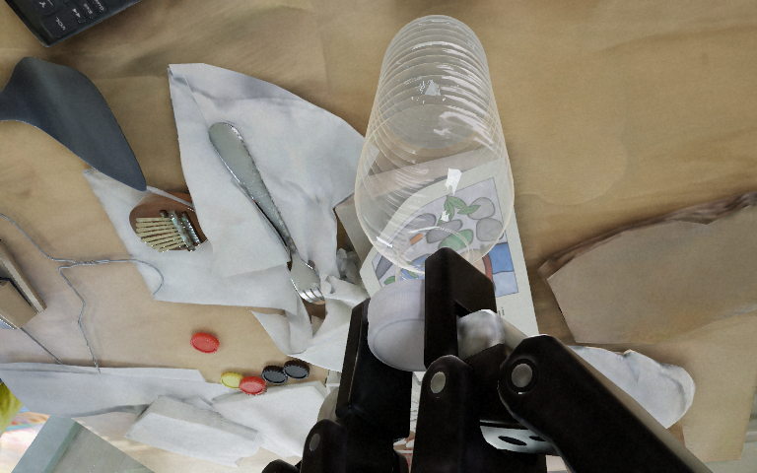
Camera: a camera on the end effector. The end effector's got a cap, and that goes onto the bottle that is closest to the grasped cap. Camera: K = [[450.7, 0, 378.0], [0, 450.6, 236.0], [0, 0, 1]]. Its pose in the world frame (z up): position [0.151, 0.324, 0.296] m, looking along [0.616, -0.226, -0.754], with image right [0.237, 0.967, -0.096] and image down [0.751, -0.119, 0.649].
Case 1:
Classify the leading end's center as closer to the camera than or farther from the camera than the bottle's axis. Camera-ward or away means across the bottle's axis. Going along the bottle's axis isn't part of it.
closer
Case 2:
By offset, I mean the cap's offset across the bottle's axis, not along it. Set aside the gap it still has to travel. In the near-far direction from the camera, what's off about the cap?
It's too near the camera.
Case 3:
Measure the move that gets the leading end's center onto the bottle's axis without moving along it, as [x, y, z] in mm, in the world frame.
[3.6, 3.8, 0.0]
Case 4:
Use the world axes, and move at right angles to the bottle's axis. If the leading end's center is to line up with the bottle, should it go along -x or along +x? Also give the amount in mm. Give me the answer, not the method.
3.6 mm +x
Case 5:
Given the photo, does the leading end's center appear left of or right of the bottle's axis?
left
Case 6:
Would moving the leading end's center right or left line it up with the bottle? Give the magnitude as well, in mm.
4.4 mm right
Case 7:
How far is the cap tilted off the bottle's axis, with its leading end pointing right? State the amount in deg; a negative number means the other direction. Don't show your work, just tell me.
-1.0
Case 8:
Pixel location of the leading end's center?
(416, 311)
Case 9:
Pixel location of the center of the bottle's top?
(432, 261)
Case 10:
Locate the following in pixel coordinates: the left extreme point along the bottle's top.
(391, 260)
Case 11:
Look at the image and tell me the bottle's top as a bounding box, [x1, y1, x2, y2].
[391, 229, 474, 289]
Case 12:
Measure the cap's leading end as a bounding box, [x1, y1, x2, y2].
[368, 278, 466, 341]
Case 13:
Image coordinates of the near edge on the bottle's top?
(433, 229)
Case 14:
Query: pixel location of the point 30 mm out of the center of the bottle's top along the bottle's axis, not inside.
(431, 334)
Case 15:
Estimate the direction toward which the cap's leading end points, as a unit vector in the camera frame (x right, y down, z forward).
[0.08, -0.66, 0.75]
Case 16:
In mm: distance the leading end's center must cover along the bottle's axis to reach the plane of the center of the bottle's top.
24.4 mm
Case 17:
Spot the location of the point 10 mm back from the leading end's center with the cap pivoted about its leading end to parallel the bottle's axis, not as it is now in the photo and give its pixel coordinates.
(415, 340)
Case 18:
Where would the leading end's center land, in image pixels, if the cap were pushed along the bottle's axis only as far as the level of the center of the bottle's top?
(419, 254)
